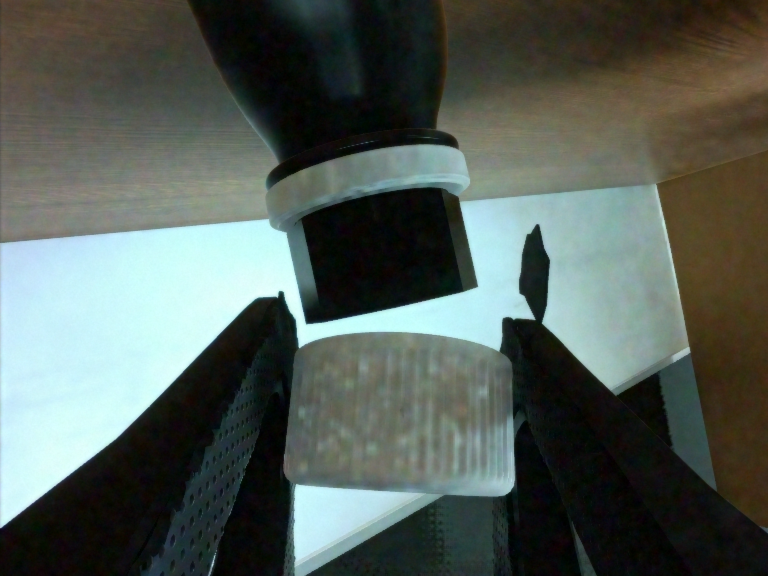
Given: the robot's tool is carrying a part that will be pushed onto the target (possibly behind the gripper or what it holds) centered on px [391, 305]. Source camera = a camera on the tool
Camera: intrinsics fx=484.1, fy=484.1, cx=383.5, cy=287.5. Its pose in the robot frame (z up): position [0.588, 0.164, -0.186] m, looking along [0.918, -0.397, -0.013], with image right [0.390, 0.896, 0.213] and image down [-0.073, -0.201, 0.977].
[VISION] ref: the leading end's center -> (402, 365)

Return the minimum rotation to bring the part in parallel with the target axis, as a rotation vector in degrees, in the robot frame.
[-4, 27, 0]
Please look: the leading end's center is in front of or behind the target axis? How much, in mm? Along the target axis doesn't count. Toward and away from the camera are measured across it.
Unclear from this view: somewhere between 19 mm in front and 4 mm behind. I'd look again from closer, or from another side.
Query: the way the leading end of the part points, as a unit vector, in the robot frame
[0.45, 0.07, -0.89]
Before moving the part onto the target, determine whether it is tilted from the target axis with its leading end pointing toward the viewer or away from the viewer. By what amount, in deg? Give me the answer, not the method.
24 deg away
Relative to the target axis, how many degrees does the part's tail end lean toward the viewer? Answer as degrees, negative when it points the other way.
+24
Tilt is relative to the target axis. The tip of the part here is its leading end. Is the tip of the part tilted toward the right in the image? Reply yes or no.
yes
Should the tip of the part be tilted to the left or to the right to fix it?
The tip should be tilted to the left.
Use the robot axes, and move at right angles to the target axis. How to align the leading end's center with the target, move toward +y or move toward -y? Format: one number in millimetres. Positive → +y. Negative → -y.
0
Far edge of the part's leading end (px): (397, 387)
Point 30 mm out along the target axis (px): (436, 510)
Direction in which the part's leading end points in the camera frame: [0.05, -0.92, 0.40]
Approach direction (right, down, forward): [-0.21, -0.98, 0.01]
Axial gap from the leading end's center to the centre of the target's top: 9 mm
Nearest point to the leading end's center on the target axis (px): (404, 364)
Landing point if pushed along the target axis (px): (389, 306)
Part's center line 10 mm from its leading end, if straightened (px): (417, 433)
